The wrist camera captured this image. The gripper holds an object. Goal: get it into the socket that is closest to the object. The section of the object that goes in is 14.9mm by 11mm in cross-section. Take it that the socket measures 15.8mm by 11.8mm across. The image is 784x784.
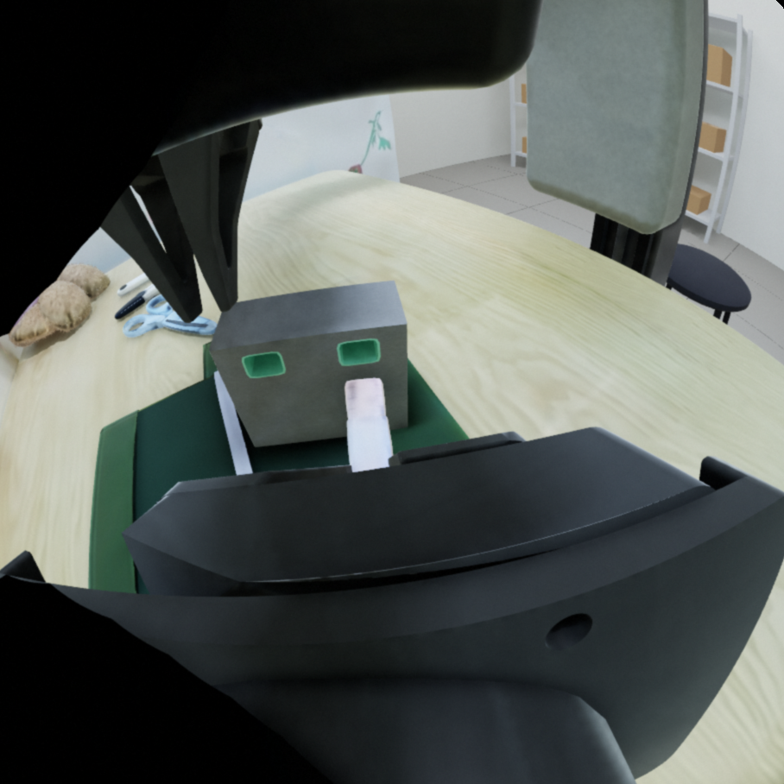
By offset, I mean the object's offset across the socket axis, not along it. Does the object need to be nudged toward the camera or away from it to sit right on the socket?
Toward it
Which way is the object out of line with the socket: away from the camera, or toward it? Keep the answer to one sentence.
It is out of line away from the camera.
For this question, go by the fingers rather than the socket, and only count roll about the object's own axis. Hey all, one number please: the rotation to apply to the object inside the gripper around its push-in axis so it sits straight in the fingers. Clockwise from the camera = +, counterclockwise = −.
-6°
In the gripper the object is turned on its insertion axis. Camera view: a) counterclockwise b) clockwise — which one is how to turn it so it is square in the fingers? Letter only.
a
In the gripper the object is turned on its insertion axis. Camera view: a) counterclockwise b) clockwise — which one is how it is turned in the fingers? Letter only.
b
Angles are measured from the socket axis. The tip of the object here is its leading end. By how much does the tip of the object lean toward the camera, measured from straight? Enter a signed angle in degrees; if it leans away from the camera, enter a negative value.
4°
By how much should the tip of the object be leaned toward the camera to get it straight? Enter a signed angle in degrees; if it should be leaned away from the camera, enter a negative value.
-4°
